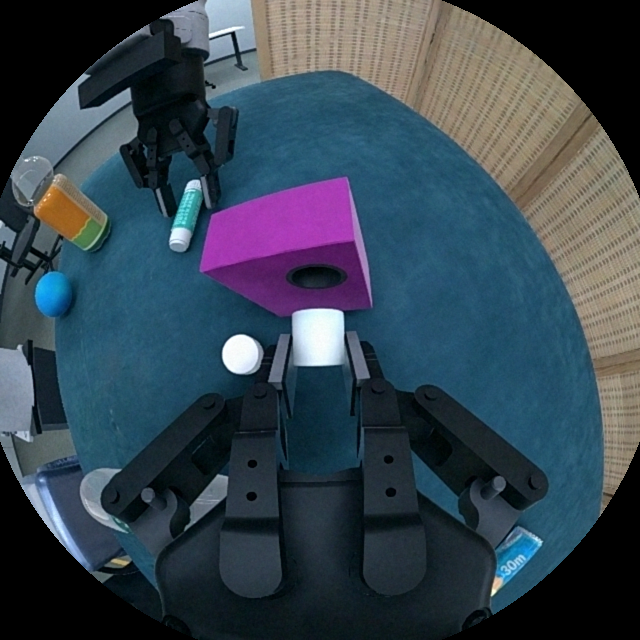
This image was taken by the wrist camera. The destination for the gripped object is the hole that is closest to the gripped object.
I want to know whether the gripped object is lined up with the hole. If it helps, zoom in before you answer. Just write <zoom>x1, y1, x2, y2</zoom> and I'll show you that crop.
<zoom>280, 220, 440, 380</zoom>
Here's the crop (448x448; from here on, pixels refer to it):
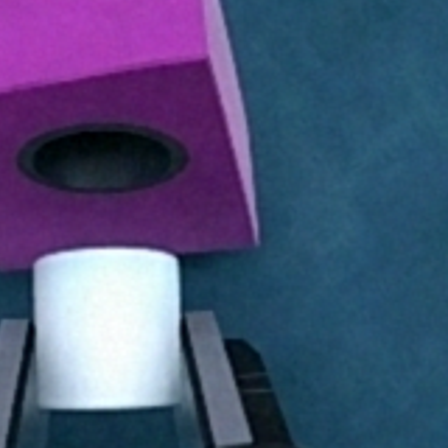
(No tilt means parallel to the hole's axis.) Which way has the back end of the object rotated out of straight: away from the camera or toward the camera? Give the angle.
Away from the camera, 4°
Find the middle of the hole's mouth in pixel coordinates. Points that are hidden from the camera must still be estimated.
(102, 162)
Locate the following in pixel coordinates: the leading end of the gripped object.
(105, 263)
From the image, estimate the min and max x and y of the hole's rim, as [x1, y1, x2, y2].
[31, 131, 173, 188]
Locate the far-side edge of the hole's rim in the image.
(103, 188)
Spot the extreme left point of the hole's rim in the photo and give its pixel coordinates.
(31, 164)
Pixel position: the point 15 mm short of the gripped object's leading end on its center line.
(108, 348)
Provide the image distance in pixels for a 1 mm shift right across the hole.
5.5
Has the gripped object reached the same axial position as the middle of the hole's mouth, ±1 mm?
No
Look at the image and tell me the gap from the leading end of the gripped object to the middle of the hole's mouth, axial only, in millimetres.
18.7
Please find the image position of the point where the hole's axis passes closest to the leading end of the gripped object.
(104, 261)
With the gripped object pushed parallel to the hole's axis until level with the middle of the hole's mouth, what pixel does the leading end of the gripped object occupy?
(104, 166)
